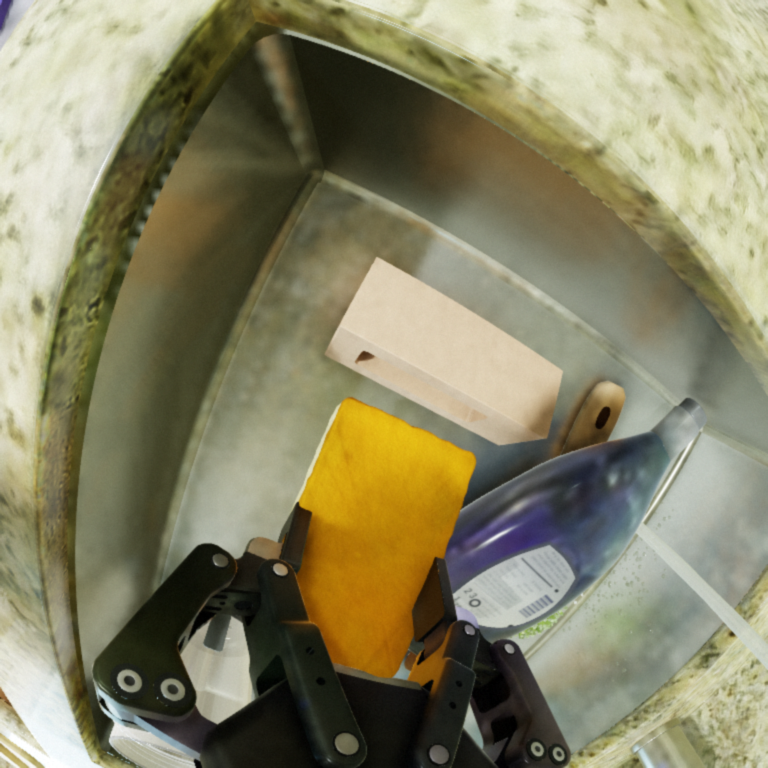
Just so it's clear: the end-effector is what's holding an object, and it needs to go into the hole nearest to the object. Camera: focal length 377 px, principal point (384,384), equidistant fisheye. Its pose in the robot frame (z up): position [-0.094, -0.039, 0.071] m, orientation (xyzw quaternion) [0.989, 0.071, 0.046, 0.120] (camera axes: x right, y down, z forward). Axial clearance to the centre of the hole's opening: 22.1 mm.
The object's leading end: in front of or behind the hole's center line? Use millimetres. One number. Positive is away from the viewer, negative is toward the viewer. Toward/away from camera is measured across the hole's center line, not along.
-7.1
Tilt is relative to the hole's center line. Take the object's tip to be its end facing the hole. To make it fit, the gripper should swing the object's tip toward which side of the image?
Right
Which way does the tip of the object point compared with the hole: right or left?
Left
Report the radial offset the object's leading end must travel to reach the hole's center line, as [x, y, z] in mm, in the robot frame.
[-0.9, -3.6, -6.4]
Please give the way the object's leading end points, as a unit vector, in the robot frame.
[0.27, 0.81, -0.52]
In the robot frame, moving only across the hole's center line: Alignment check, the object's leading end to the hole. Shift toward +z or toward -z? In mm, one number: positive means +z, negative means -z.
-6.4
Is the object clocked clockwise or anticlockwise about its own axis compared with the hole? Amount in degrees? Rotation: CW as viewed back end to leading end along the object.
2° clockwise
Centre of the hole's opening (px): (421,389)
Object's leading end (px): (410,427)
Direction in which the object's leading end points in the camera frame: [0.35, -0.87, 0.34]
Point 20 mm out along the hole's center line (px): (406,425)
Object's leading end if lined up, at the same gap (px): (405,429)
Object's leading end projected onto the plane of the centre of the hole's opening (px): (426,386)
